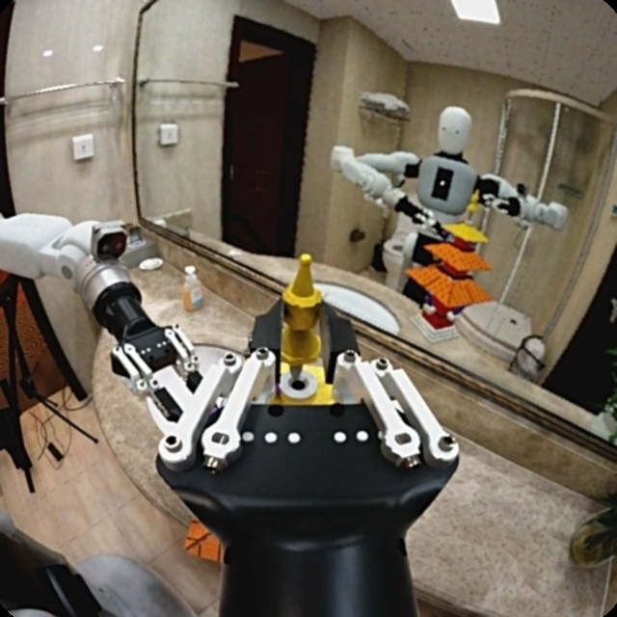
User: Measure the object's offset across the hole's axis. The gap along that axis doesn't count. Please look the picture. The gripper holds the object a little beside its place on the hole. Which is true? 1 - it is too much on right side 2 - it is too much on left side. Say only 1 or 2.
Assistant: 2
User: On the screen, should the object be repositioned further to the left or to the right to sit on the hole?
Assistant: It should be repositioned further to the right.
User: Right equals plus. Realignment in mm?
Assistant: 3 mm
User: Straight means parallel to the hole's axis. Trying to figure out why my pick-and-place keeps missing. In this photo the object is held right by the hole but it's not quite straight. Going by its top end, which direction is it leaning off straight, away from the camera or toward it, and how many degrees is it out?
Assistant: Toward the camera, 4°
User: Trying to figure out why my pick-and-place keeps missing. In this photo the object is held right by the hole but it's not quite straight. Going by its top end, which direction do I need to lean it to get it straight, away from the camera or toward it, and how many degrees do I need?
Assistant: Away from the camera, 4°
